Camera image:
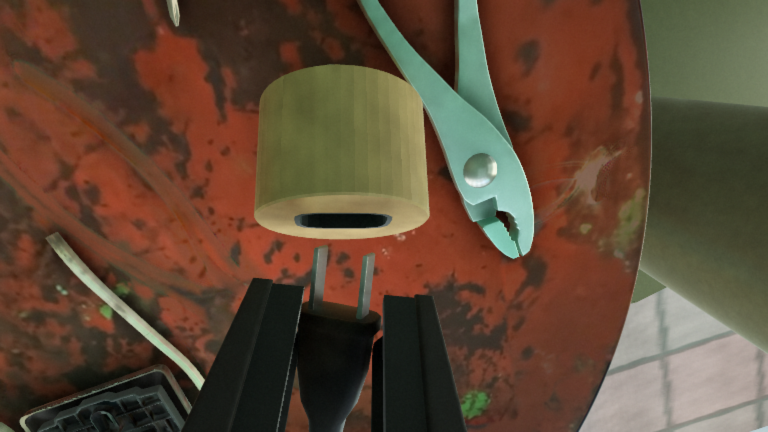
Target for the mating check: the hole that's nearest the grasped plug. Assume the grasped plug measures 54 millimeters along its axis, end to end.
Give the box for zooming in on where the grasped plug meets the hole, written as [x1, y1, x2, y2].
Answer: [190, 92, 530, 432]
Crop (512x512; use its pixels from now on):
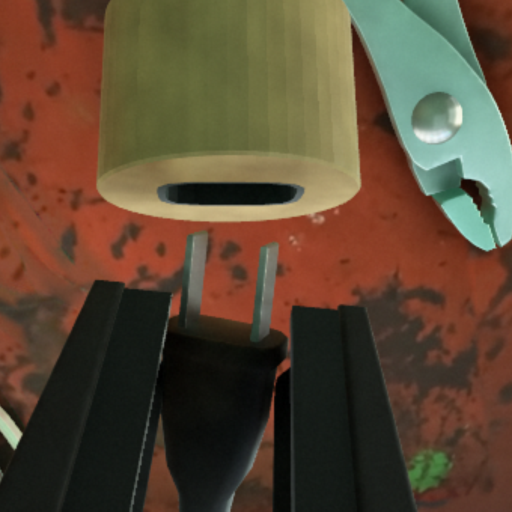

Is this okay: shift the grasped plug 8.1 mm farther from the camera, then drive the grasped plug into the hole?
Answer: No. Tilt the grasped plug's back end 6° right and 20° closer to the camera, pivoting on its leading end. Then make that move, and slide it straight in.

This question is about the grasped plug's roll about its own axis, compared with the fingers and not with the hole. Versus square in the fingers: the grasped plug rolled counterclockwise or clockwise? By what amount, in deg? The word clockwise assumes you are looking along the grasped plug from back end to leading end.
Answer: 21° counterclockwise

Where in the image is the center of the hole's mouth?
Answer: (231, 194)

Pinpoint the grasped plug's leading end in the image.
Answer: (233, 237)

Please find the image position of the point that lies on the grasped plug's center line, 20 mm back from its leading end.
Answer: (221, 352)

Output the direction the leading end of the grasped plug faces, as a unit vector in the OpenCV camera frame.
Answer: [0.11, -0.99, -0.07]

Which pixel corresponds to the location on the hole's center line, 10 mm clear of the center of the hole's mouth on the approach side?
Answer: (231, 247)

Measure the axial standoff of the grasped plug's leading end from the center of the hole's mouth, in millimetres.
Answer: 9.7

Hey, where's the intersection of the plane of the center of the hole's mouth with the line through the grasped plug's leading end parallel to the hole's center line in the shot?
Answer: (233, 183)

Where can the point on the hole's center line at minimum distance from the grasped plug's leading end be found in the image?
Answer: (231, 246)

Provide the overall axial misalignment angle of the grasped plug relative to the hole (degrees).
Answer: 21
